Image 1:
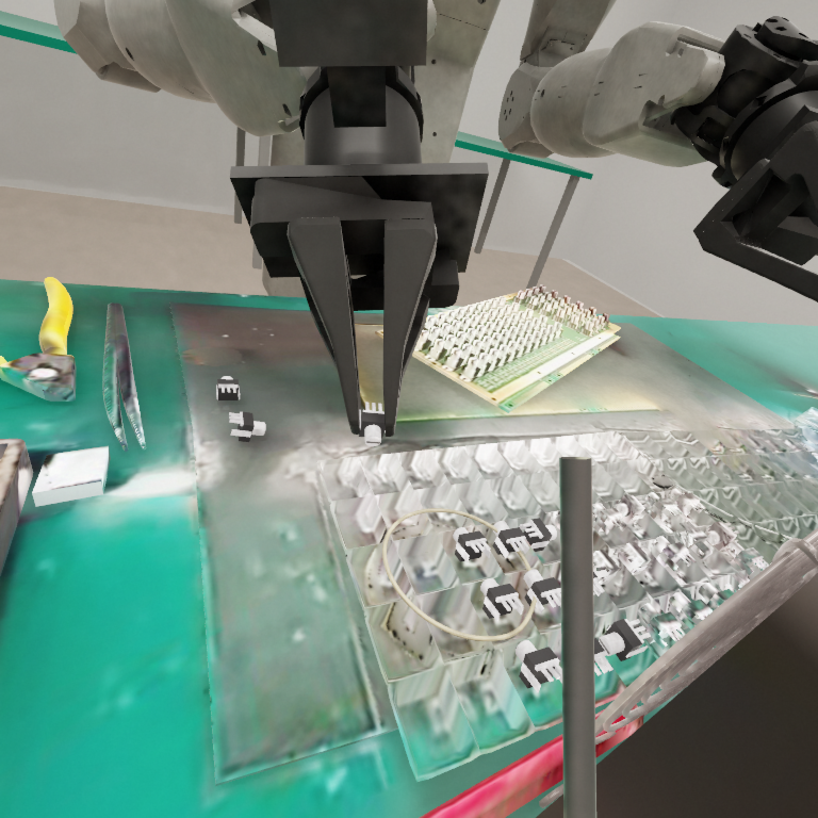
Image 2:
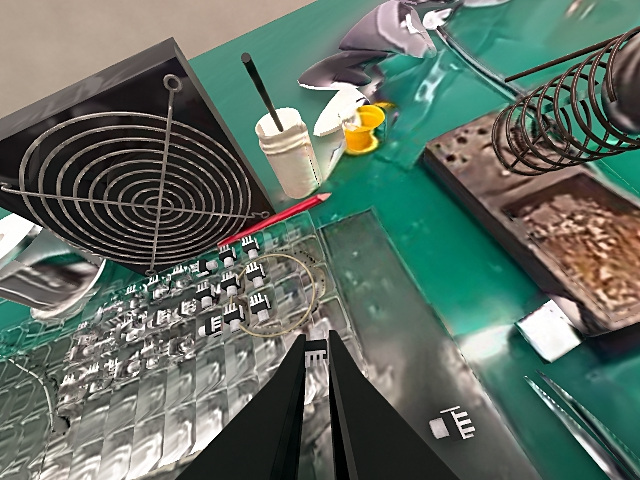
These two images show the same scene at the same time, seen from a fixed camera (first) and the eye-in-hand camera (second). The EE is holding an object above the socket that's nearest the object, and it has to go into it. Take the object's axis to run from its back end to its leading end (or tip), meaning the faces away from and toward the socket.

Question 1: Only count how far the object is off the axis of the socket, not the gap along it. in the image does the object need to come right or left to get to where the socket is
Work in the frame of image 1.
left
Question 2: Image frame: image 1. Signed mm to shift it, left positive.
6 mm
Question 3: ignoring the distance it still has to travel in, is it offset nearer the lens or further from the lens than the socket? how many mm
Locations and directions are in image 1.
further from the lens, 2 mm
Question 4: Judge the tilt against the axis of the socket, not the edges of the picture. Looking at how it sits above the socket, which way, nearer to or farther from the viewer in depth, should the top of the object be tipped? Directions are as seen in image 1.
Away from the viewer
